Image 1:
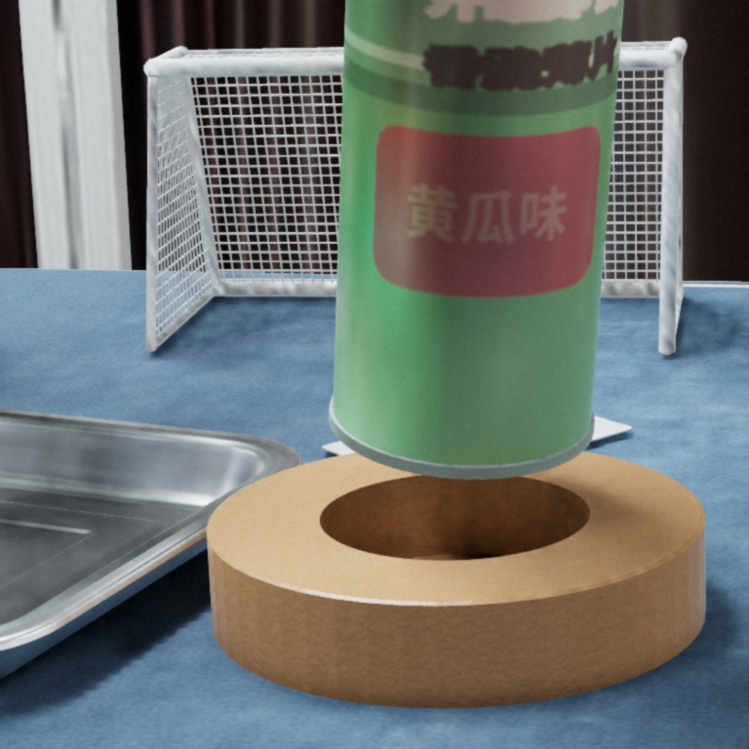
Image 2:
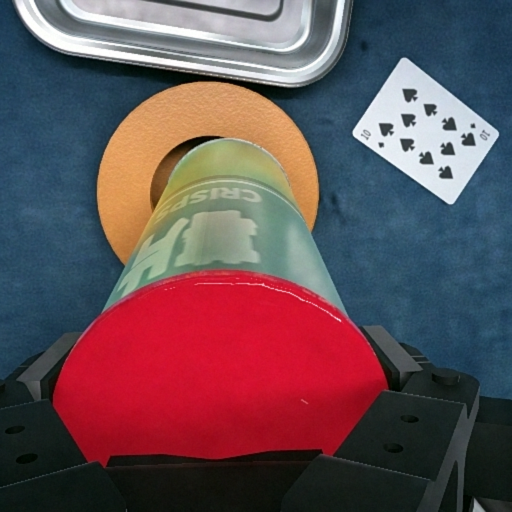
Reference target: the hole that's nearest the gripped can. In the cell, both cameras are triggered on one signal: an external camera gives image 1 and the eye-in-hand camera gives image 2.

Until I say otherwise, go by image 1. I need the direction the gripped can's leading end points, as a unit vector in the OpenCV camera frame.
[-0.04, 0.92, 0.40]

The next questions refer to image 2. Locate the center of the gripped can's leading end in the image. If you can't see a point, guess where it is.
[228, 202]

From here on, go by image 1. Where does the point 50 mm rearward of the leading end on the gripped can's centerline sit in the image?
[471, 240]

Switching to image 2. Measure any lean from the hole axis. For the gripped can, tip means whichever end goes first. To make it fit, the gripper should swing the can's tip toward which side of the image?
Left

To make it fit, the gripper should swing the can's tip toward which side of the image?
Left

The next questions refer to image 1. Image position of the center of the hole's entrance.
[454, 514]

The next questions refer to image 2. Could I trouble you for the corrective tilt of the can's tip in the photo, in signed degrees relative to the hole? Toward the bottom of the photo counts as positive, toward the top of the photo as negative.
+7°

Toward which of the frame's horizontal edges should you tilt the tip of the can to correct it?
Toward the bottom edge

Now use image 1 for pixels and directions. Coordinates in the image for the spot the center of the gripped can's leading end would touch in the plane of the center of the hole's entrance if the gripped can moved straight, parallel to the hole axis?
[463, 504]

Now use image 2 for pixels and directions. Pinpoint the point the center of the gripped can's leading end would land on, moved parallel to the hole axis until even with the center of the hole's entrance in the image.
[224, 197]

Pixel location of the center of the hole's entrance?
[211, 197]

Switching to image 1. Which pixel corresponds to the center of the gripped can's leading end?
[461, 422]

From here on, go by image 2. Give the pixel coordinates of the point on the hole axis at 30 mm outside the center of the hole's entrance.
[215, 203]

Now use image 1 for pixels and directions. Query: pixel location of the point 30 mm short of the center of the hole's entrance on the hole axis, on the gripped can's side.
[450, 402]

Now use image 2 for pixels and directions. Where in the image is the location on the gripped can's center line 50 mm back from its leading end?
[228, 228]
